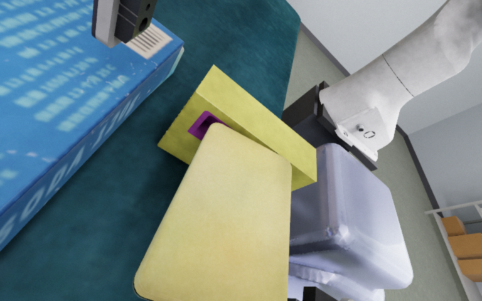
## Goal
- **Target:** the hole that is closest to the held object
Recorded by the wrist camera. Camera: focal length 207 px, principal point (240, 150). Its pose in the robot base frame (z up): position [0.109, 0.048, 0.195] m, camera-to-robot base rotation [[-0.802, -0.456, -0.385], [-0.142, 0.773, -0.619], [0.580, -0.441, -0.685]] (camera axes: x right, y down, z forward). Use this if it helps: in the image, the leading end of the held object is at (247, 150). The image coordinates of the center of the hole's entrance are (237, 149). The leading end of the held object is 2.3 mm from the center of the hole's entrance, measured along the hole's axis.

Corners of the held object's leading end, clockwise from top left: (217, 120), (289, 159), (271, 174), (205, 141)
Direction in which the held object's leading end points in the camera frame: [0.20, -0.69, 0.70]
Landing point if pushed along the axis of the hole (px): (247, 148)
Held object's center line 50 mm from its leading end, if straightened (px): (232, 203)
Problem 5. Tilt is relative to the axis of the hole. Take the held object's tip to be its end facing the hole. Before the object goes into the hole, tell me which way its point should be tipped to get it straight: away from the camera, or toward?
Toward
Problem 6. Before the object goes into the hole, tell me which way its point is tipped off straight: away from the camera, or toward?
Away
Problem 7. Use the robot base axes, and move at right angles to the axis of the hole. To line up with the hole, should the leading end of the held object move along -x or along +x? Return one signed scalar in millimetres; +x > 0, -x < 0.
+4.6
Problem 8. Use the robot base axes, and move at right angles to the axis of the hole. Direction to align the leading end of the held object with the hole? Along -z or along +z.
-z
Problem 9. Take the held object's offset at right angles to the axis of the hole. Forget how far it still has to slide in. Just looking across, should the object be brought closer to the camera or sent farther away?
farther away
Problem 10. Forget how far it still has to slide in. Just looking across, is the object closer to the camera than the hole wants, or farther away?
closer
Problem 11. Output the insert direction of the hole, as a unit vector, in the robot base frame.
[-0.10, -1.00, 0.00]
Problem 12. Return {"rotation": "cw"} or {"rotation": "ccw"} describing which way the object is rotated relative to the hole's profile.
{"rotation": "ccw"}
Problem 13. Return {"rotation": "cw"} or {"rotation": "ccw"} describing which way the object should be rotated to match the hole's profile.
{"rotation": "cw"}
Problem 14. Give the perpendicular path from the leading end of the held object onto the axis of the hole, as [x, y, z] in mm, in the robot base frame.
[4.6, -0.5, -8.8]
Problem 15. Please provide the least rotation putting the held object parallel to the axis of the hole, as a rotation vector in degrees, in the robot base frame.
[-3, 0, 1]
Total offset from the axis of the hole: 9.9 mm
